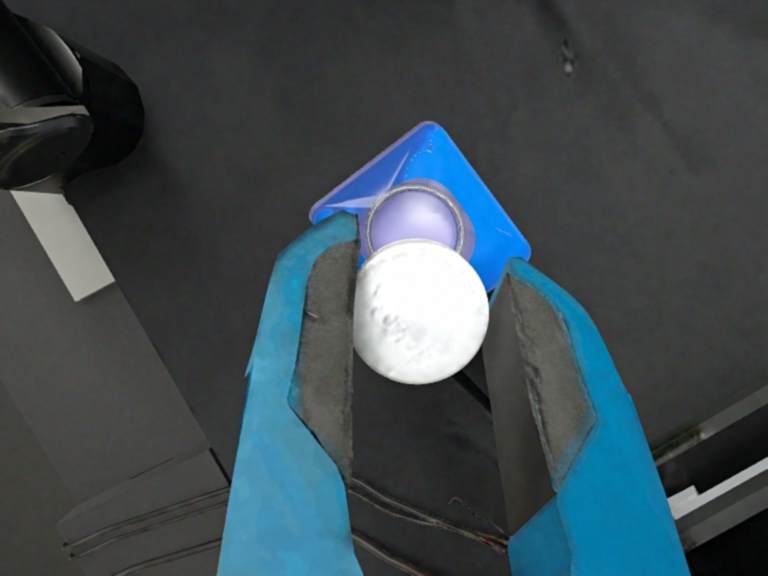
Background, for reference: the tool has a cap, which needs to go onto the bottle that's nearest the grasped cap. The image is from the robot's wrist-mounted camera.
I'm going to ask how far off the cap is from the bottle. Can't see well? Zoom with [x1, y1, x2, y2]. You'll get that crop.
[210, 150, 540, 480]
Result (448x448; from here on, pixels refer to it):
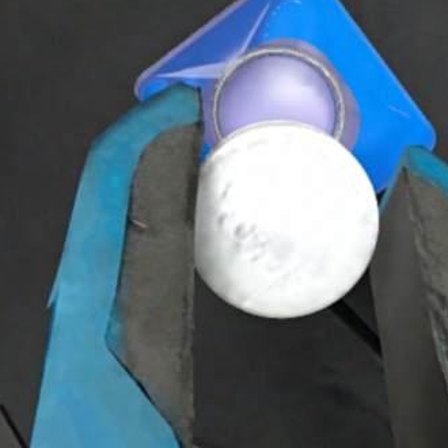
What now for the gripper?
Swing the cap's back end 2 degrees toward the bottom of the picture, pivoting on its leading end. Shift the cap 20.8 mm toward the top of the picture. Then push it straight on.
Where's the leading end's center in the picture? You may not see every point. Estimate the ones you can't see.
(277, 209)
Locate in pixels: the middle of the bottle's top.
(278, 113)
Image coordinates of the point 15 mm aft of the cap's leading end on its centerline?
(279, 218)
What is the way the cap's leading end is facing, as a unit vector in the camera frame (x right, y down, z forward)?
[0.03, -0.10, 0.99]
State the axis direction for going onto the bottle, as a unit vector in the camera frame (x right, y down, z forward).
[0.04, -0.14, 0.99]
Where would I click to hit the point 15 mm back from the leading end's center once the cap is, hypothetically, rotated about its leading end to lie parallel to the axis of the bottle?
(278, 221)
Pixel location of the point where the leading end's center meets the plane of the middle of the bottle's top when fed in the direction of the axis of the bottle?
(276, 196)
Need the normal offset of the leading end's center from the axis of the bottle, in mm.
20.8
